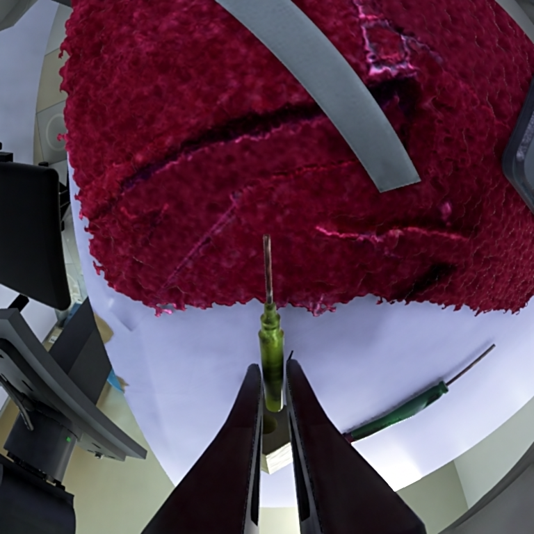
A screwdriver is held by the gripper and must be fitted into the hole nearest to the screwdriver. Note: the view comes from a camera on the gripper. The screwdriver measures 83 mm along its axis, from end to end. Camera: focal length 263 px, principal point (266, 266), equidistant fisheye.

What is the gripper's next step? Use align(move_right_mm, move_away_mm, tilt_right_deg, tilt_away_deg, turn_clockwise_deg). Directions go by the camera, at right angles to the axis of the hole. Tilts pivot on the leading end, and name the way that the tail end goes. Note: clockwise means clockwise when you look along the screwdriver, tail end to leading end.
align(-5.5, -3.4, -1, -3, 0)
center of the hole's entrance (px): (265, 424)
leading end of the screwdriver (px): (274, 405)
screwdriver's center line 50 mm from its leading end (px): (270, 326)
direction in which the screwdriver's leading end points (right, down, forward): [0.05, 0.88, 0.48]
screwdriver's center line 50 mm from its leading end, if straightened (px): (270, 332)
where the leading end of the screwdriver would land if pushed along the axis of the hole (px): (275, 417)
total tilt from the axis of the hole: 3.1°
